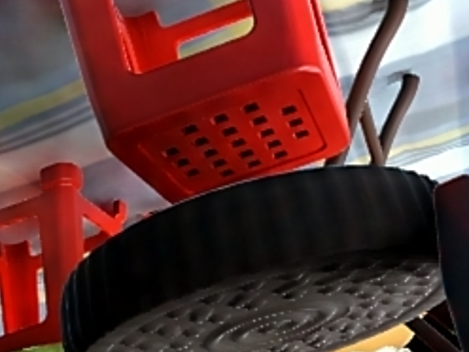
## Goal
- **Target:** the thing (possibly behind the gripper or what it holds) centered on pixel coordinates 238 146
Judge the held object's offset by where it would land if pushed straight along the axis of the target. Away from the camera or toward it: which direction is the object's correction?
Away from the camera.
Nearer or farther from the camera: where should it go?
farther
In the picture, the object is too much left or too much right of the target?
Too much left
